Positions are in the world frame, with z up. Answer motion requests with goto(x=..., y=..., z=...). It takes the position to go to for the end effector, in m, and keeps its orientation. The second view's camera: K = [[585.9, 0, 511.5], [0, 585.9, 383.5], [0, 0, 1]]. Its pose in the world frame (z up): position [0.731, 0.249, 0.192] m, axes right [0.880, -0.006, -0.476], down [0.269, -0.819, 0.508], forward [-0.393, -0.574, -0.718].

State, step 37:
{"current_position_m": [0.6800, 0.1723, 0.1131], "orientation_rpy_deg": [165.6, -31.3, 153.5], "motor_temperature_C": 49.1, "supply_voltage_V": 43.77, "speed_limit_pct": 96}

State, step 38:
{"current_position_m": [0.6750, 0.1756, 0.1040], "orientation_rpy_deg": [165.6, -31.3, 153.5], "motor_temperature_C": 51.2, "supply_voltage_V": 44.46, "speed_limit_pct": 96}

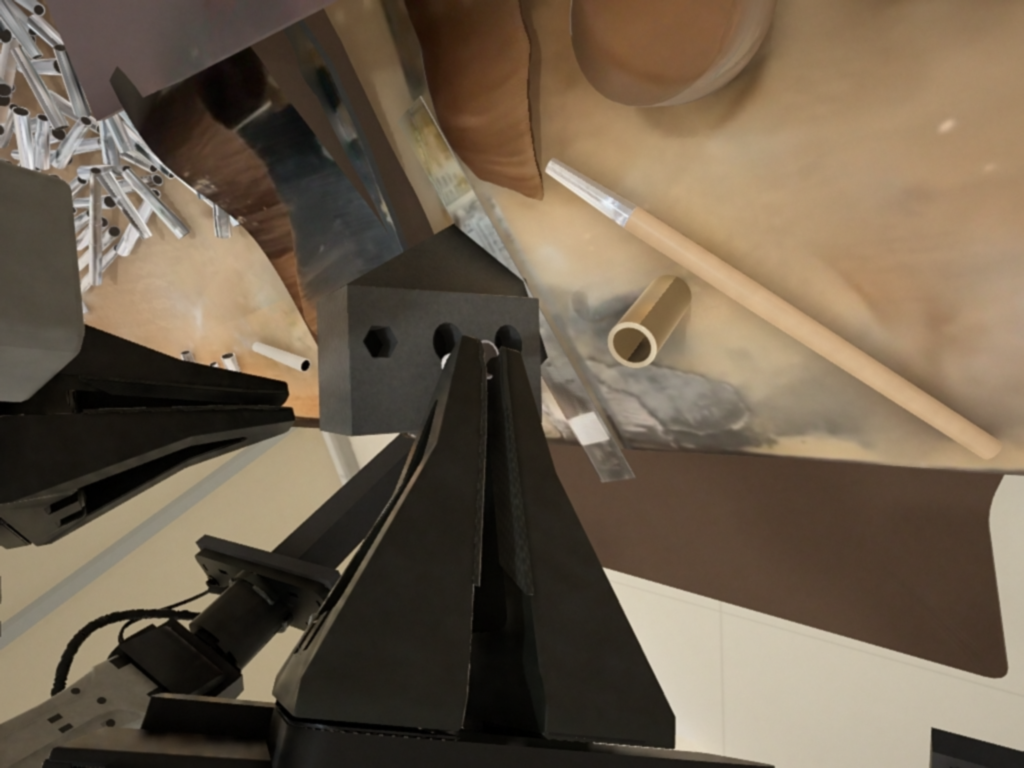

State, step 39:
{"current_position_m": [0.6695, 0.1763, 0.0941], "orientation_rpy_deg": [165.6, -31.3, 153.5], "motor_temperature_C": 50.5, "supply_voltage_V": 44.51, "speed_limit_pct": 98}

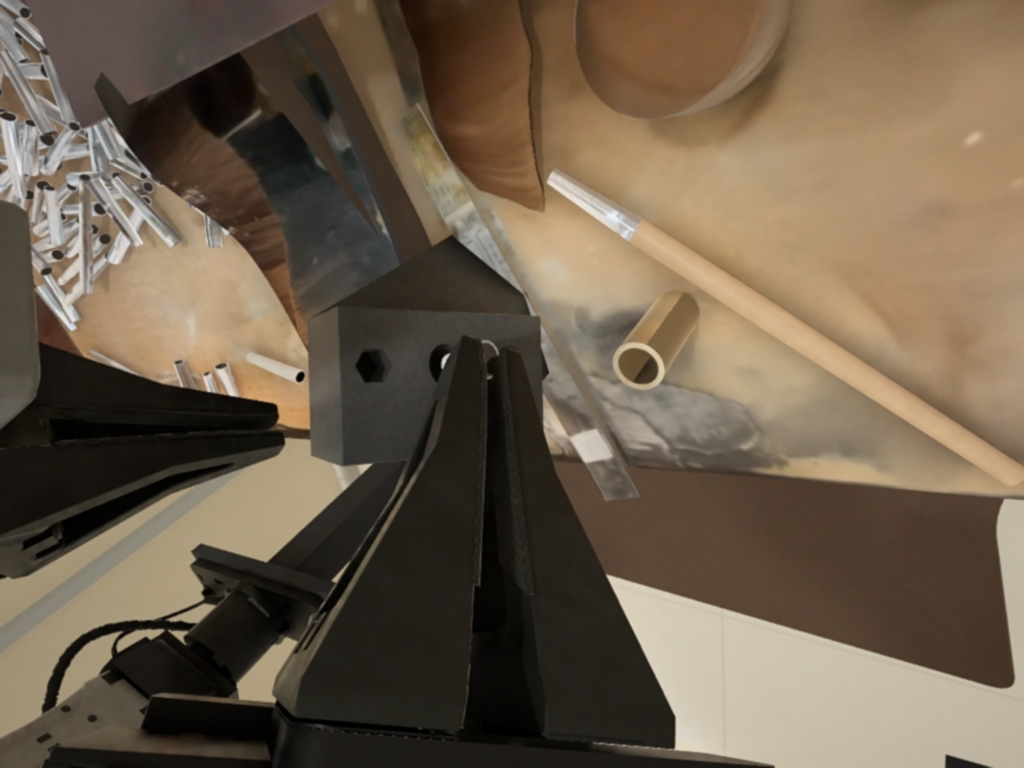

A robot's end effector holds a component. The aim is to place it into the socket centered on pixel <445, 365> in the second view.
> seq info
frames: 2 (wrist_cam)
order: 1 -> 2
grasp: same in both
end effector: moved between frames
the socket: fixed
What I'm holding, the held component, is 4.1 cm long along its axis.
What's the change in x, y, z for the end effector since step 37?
[-0.0105, 0.0040, -0.0190]
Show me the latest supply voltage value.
44.51 V
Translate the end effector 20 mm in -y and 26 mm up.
goto(x=0.6695, y=0.1563, z=0.1201)
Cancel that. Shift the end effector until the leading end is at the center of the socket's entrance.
goto(x=0.6681, y=0.1758, z=0.0939)
